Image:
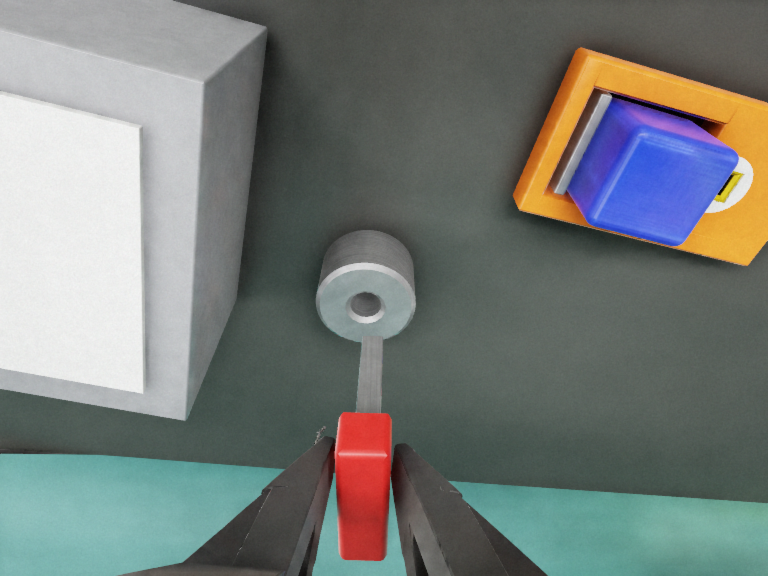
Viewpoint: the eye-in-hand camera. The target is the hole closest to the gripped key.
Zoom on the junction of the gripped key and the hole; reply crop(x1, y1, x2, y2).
crop(280, 260, 450, 430)
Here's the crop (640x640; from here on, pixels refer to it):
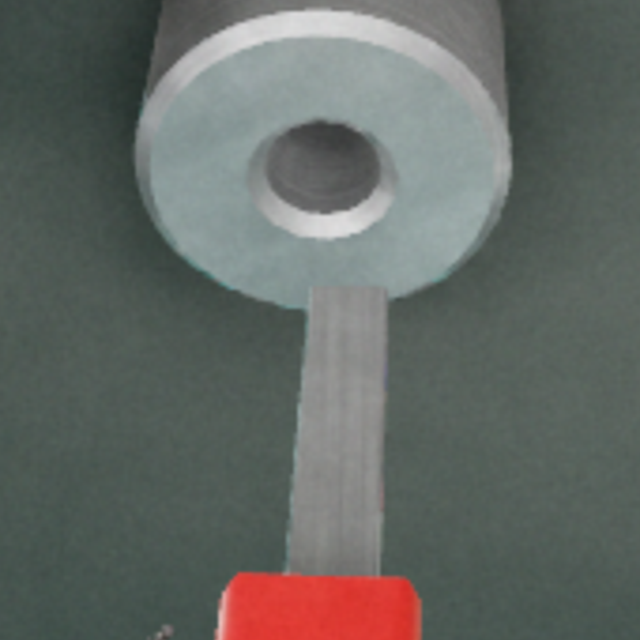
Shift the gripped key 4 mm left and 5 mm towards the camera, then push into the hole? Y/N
No. That move goes the wrong way. Tilt the gripped key's tail end 4 degrees away from the camera, pivoting on its leading end. Move the gripped key 4 mm left and 5 mm away from the camera. Then guide it straight in.
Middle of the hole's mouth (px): (321, 179)
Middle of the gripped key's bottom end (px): (349, 313)
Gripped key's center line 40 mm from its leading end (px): (332, 601)
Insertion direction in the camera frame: [0.01, -0.58, 0.82]
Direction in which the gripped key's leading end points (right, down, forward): [0.02, -0.52, 0.85]
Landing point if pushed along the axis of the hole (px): (356, 143)
